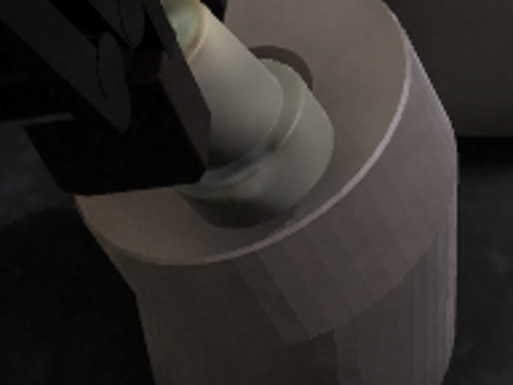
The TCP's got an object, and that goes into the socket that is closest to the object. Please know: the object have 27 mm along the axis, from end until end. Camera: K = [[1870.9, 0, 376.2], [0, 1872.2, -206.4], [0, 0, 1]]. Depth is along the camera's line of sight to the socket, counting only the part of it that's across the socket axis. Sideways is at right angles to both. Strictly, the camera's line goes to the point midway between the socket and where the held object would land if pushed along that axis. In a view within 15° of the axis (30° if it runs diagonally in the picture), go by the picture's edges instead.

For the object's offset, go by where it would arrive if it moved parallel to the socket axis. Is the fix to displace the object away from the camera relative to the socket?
Yes
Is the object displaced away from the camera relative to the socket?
No
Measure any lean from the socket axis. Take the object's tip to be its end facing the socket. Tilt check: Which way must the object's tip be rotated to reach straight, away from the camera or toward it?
The tip must be rotated 2.2° away from the camera.
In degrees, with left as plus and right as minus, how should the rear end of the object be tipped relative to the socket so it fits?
-2.8°
